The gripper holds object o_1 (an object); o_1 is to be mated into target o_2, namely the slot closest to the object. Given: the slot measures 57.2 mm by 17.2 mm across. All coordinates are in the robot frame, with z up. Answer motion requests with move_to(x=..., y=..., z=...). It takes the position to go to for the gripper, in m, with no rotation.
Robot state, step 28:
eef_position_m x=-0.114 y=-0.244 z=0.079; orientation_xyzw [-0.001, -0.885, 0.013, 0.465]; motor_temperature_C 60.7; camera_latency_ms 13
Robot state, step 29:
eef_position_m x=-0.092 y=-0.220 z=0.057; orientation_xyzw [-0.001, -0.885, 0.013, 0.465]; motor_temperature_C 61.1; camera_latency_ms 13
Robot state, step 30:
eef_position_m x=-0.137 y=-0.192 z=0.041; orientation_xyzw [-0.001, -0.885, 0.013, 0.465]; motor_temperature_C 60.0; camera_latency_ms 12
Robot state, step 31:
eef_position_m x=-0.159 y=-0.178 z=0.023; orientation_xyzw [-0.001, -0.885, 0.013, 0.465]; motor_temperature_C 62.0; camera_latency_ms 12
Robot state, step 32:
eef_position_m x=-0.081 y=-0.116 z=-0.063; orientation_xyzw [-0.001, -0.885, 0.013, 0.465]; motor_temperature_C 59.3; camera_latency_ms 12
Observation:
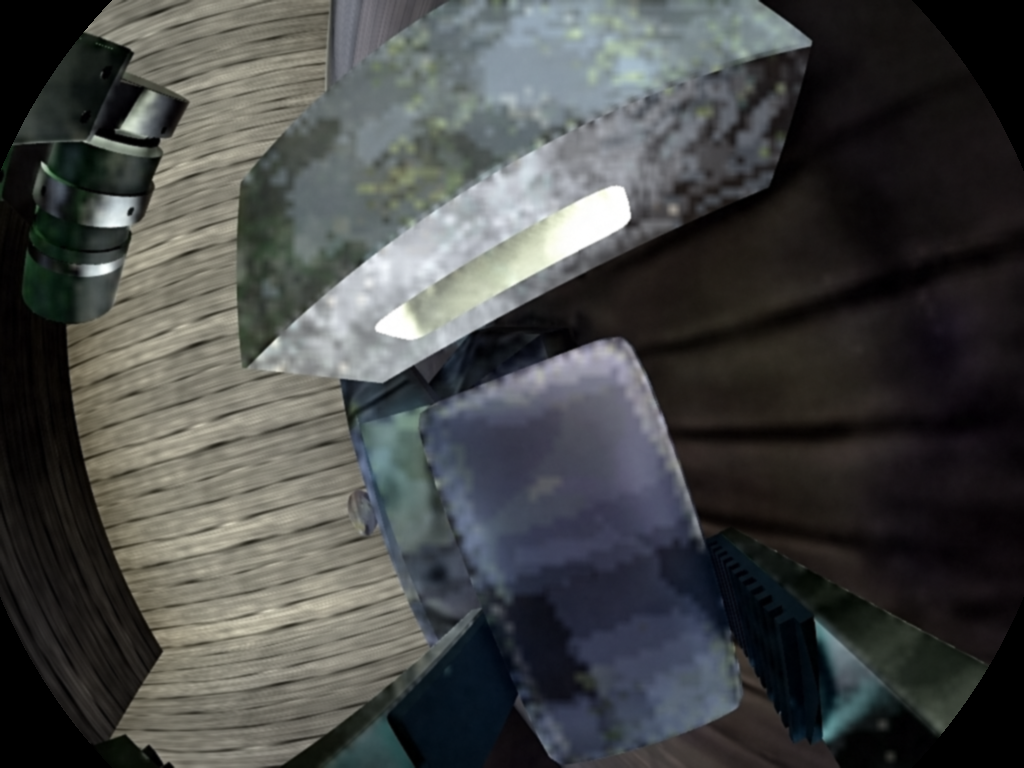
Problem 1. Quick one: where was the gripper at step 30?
x=-0.137 y=-0.192 z=0.041

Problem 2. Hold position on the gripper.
move_to(x=-0.081, y=-0.116, z=-0.063)
